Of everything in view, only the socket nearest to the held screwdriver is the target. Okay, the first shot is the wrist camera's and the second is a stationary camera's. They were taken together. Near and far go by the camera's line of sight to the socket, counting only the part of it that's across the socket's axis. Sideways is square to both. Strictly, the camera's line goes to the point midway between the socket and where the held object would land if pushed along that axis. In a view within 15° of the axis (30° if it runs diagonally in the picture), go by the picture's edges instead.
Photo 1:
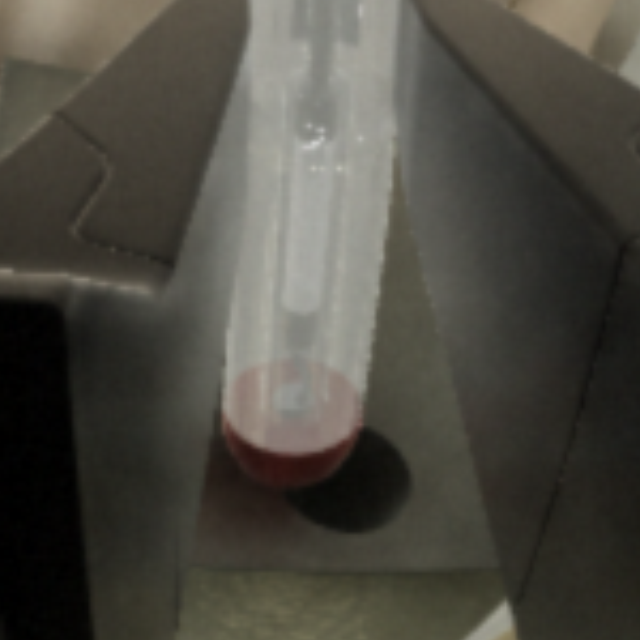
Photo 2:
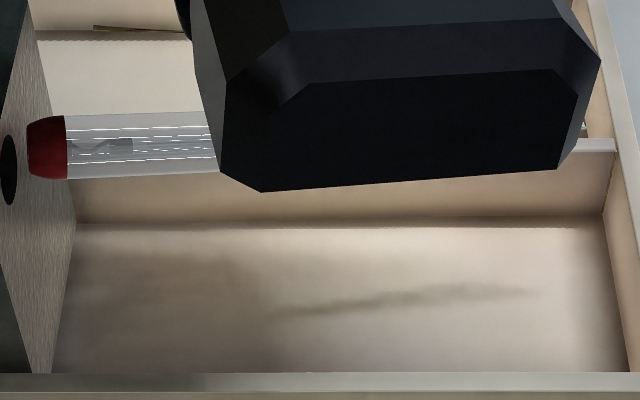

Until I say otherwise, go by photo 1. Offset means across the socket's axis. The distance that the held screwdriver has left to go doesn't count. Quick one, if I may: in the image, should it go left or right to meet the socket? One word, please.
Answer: right
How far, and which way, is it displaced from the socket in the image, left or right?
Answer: 7.0 mm left
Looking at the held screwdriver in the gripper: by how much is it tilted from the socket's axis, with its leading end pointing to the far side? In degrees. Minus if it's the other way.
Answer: -2
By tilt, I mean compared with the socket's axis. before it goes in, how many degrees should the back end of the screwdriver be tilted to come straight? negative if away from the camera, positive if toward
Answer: +2°
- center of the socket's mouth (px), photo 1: (344, 475)
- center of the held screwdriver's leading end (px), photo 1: (288, 453)
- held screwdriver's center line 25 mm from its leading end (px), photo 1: (302, 300)
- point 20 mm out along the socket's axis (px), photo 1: (404, 382)
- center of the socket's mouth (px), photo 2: (8, 169)
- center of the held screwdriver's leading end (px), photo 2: (27, 149)
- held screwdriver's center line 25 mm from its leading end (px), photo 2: (134, 144)
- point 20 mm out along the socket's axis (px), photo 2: (95, 169)
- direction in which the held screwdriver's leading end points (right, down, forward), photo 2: [-0.97, 0.05, -0.24]
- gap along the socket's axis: 3.0 mm
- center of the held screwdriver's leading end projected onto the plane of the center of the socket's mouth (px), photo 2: (14, 149)
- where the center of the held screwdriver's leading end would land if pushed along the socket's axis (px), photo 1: (280, 465)
